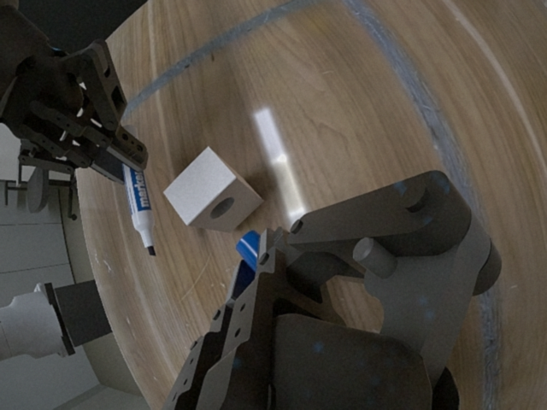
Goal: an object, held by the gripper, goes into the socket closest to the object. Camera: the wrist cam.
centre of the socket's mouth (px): (222, 208)
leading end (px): (245, 239)
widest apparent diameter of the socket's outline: 31 px
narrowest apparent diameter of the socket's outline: 11 px
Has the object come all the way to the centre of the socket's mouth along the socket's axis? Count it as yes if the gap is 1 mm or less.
no
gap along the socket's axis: 28.5 mm
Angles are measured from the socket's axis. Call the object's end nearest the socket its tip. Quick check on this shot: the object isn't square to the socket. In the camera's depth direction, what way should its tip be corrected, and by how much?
Toward the camera, 6°
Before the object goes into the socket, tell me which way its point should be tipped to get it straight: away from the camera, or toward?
Toward
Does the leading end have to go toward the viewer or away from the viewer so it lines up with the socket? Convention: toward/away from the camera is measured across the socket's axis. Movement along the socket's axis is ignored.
away
